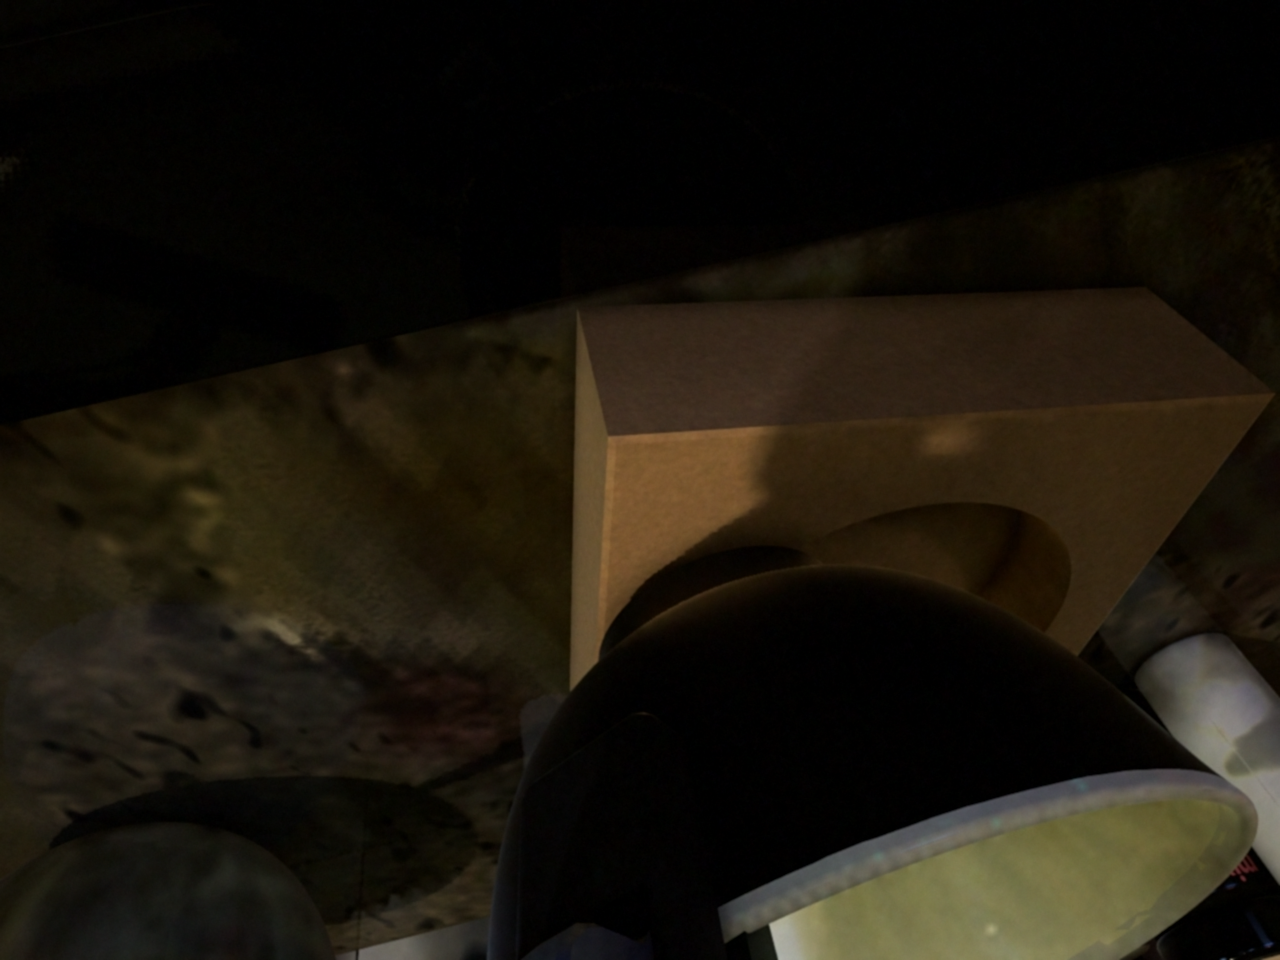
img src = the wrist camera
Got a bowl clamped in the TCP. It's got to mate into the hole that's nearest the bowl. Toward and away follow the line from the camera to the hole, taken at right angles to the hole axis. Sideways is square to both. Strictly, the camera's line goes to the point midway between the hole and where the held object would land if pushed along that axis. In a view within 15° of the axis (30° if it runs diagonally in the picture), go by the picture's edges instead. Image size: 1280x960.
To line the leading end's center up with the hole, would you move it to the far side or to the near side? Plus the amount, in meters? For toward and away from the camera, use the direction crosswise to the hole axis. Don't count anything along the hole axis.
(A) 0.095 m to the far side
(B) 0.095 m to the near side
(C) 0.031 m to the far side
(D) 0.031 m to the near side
C
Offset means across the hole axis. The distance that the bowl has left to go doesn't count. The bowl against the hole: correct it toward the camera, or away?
away
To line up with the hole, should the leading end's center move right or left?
Right
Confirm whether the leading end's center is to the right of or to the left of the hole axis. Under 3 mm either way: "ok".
Left
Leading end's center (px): (720, 635)
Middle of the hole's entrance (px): (878, 642)
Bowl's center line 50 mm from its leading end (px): (826, 882)
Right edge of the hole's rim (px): (1072, 573)
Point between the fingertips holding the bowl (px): (620, 773)
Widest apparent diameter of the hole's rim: 404 px
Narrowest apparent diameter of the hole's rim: 206 px
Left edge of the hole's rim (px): (695, 708)
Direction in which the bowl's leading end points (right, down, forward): [-0.27, -0.65, 0.72]
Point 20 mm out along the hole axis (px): (915, 720)
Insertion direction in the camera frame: [-0.18, -0.68, 0.71]
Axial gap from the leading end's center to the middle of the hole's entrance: 0.004 m
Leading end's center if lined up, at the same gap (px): (885, 657)
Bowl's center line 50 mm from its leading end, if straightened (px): (799, 892)
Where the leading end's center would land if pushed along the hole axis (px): (715, 619)
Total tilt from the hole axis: 5.2 deg
